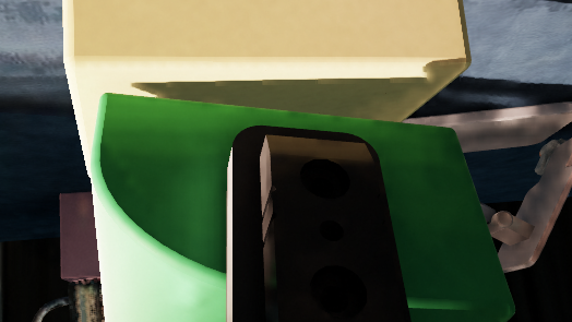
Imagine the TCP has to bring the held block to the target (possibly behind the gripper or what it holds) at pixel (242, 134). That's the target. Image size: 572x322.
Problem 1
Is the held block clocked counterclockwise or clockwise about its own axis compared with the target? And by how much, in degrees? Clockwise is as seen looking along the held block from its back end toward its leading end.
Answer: 0°
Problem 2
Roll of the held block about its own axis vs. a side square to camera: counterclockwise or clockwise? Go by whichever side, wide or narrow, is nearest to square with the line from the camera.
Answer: clockwise
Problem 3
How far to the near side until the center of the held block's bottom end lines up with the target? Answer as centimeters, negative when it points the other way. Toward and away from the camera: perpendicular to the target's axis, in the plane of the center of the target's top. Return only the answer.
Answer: 0.06
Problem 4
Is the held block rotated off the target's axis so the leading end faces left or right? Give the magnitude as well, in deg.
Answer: right, 2°
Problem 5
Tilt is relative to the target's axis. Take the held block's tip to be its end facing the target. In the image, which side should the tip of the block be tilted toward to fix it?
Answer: Left
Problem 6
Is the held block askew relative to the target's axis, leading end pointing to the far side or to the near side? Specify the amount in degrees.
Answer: far side, 24°
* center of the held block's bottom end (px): [256, 215]
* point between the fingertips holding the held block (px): [260, 265]
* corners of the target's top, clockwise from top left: [52, 66], [484, 60], [345, 171], [88, 181]
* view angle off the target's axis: 72°
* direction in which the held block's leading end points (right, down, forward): [-0.01, -0.78, 0.62]
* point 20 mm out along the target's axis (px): [249, 224]
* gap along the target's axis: 1.80 cm
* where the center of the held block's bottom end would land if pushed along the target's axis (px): [249, 134]
